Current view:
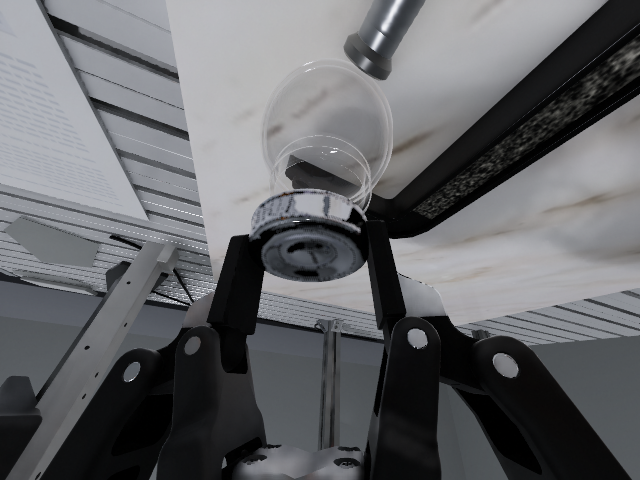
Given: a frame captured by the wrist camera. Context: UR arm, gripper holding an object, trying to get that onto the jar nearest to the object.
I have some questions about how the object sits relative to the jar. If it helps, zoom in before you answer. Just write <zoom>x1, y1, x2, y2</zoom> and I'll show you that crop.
<zoom>190, 100, 380, 290</zoom>
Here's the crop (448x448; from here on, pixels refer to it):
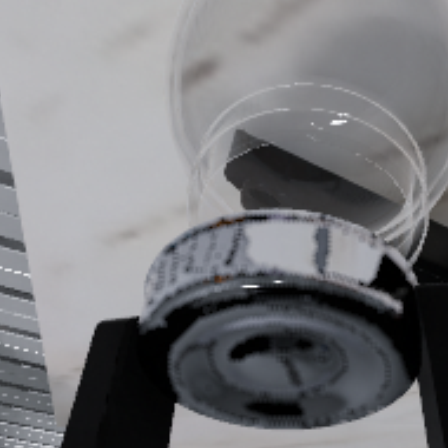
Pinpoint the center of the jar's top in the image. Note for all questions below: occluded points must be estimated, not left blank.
(304,238)
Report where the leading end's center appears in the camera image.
(283,312)
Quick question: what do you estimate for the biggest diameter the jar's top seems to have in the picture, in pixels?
243
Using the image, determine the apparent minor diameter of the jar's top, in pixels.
177
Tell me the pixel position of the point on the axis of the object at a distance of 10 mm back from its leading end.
(281,354)
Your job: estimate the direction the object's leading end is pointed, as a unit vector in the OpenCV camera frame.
[0.01, -0.82, 0.58]
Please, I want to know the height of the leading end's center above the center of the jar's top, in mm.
14
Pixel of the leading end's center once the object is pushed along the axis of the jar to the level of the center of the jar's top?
(290,260)
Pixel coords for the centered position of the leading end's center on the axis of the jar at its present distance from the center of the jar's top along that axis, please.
(298,291)
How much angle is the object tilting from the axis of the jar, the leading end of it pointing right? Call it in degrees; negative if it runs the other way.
-4
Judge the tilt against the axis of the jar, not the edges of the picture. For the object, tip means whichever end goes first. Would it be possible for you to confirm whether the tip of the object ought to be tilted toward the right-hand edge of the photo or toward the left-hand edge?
It ought to be tilted toward the right-hand edge.
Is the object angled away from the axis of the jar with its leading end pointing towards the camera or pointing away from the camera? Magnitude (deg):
1° away
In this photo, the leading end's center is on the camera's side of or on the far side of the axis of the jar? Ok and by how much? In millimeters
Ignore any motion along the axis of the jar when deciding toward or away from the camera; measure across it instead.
7 mm to the far side
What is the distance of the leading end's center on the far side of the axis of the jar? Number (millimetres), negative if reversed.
+7
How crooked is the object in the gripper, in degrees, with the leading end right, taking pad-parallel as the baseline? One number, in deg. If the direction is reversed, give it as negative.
+1
